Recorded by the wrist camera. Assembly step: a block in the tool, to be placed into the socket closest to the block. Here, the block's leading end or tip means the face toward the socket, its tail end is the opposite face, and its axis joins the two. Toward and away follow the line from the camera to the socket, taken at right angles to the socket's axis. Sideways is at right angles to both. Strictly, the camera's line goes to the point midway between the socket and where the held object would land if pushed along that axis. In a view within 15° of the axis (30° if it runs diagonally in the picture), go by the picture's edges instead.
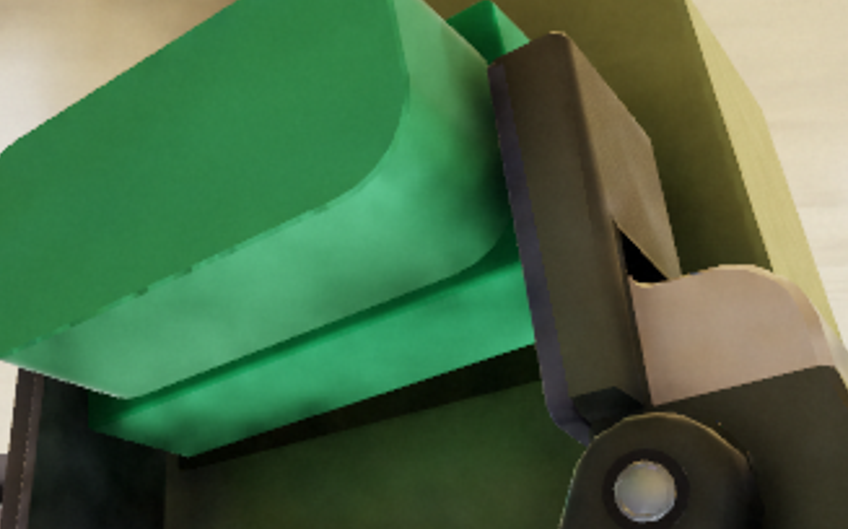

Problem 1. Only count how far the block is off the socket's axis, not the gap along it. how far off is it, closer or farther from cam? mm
closer, 1.7 mm
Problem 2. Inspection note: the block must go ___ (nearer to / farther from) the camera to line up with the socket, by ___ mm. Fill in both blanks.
Farther from, 1.7 mm
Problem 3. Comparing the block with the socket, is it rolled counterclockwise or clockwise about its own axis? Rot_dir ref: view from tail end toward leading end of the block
Counterclockwise
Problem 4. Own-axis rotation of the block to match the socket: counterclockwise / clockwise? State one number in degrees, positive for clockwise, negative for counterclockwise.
2
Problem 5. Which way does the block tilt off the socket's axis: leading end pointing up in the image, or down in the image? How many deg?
Up, 1 degree
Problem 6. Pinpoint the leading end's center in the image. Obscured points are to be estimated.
(360, 278)
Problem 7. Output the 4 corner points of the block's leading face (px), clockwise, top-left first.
(173, 257), (563, 70), (635, 310), (184, 458)
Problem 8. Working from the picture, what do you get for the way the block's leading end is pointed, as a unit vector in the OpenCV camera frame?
[0.65, 0.34, 0.68]
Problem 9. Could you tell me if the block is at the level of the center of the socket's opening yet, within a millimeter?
No
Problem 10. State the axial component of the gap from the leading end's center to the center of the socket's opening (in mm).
4.4 mm
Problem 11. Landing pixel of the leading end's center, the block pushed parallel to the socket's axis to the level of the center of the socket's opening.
(379, 289)
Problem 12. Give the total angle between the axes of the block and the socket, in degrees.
1 degree
